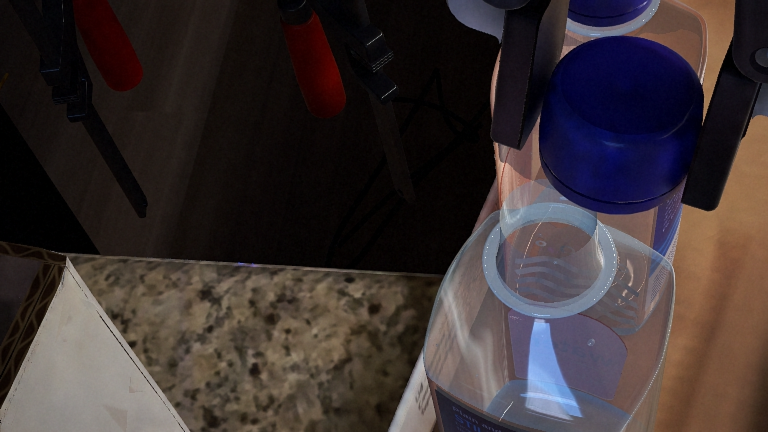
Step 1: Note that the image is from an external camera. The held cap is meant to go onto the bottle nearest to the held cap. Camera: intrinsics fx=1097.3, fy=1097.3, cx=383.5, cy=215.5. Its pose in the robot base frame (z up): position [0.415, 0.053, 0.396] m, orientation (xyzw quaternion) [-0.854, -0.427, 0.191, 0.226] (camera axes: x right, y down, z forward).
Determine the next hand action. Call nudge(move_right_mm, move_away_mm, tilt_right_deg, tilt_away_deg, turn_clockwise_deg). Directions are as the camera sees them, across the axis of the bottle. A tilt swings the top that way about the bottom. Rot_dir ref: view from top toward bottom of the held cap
nudge(-13.6, 6.5, -5, -4, 0)
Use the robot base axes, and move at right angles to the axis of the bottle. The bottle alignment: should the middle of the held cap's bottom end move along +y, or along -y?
-y
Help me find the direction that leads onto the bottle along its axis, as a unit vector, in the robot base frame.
[0.00, 0.00, -1.00]
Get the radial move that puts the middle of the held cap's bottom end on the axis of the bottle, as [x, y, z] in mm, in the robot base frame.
[-13.9, -6.0, 0.0]
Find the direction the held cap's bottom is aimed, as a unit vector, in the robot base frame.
[-0.01, -0.11, -0.99]
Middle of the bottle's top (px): (548, 217)
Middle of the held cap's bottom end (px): (612, 158)
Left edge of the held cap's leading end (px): (538, 153)
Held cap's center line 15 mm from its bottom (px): (622, 109)
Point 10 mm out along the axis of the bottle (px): (547, 193)
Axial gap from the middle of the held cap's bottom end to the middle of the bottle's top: 32.5 mm
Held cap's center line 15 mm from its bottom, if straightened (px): (615, 112)
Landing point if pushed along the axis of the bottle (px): (607, 242)
